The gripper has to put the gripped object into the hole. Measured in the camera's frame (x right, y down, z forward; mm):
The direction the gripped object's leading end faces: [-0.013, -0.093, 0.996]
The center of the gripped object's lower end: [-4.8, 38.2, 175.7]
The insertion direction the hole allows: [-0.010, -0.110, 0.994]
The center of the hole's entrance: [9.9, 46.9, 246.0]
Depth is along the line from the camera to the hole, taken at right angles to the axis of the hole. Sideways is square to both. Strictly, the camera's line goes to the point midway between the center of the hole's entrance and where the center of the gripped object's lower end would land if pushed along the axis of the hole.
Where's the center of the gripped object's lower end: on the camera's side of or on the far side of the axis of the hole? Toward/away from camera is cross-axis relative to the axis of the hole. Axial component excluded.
camera's side

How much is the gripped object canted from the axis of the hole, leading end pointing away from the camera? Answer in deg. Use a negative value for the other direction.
1

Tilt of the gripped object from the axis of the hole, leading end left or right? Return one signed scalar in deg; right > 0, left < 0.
0

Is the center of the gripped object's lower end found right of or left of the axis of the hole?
left
